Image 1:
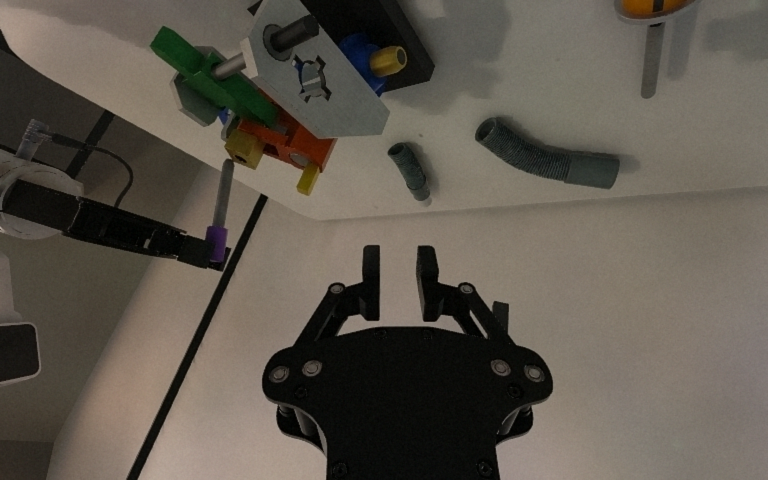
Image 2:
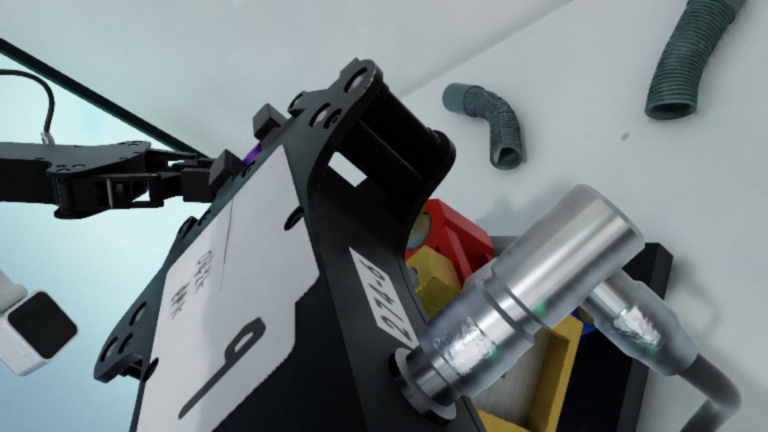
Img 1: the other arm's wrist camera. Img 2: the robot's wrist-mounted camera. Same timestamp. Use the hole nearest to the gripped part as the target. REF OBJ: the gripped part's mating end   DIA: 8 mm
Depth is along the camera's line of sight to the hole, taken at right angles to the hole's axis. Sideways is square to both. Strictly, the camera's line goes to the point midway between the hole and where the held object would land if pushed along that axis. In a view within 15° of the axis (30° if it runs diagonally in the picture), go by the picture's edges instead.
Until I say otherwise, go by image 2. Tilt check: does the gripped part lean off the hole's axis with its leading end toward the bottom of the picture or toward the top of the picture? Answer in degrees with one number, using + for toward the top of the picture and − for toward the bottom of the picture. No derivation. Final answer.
-10
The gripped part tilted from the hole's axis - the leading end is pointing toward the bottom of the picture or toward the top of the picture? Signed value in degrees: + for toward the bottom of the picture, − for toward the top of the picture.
10
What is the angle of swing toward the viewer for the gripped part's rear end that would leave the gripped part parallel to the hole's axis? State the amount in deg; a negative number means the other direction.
11
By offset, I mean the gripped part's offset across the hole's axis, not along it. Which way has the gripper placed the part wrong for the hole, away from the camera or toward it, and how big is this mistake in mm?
Toward the camera, 9 mm.
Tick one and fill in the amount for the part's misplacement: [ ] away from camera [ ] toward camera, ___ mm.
Toward camera, 9 mm
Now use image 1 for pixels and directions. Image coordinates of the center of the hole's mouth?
(240, 158)
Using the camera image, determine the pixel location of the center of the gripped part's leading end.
(229, 159)
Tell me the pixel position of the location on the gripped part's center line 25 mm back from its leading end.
(224, 191)
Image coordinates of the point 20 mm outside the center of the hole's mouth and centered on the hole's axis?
(228, 182)
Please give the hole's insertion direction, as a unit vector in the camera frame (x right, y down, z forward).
[0.32, -0.91, 0.26]
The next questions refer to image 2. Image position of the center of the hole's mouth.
(408, 278)
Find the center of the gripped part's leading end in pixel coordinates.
(415, 285)
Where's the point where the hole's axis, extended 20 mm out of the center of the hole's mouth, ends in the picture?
(369, 256)
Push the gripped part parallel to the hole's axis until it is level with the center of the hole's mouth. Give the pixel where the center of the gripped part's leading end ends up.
(419, 287)
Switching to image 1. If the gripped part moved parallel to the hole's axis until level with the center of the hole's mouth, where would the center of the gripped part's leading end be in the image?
(230, 157)
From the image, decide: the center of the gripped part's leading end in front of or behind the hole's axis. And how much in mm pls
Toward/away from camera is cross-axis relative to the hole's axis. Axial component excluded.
7 mm behind
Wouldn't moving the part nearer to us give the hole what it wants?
Yes
